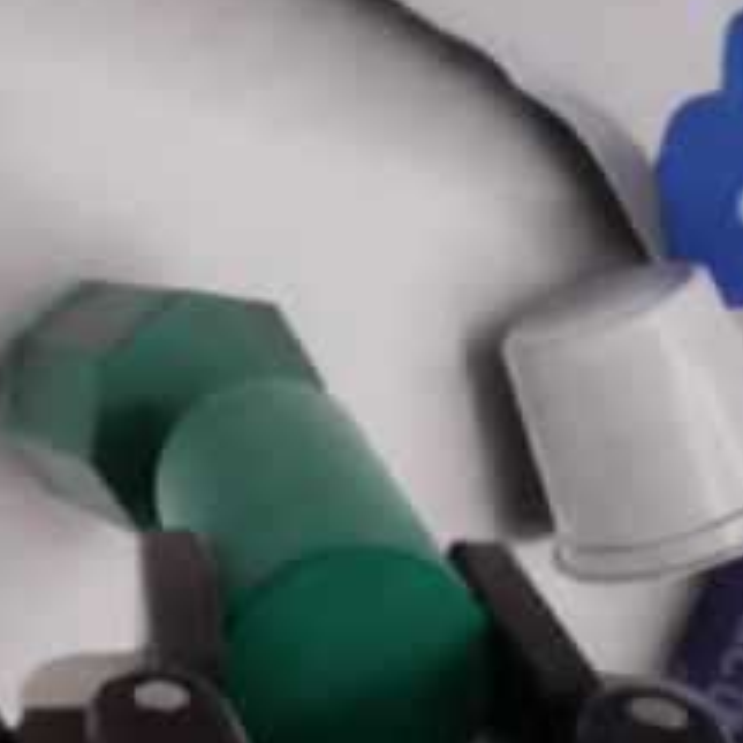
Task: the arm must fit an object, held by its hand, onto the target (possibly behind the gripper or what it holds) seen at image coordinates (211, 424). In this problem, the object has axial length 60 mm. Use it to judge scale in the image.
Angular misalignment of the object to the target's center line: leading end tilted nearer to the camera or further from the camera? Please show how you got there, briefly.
Leading end at [263, 481]
50 mm back along its center line: [329, 626]
If it were straight, that would be at [499, 557]
The difference has a component of 117.0 px nearer to the camera
At about 7.52 px/mm, that's 117.0 / 7.52 = 15.6 mm
Its back end leans asin(15.6 / 50) = 18° that way, so its leading end points further from the camera
Answer: Further
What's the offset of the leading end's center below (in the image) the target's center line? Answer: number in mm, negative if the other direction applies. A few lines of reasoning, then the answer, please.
Leading end at [263, 481], target at [211, 424]
Gap along the axis ≈ 18.3 mm
Pushed straight on, it lands at [200, 460]
Its miss has a component of 38.4 px toward the bottom of the picture
Scale that way ≈ 6.78 px/mm
Offset = 38.4 / 6.78 = 5.7 mm
Answer: +5.7
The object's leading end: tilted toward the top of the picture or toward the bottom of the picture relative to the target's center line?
Up
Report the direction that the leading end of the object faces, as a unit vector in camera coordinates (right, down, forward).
[-0.03, -0.34, 0.94]
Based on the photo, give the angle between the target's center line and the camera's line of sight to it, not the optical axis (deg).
30
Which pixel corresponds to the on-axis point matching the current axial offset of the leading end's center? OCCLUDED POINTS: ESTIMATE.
[275, 441]
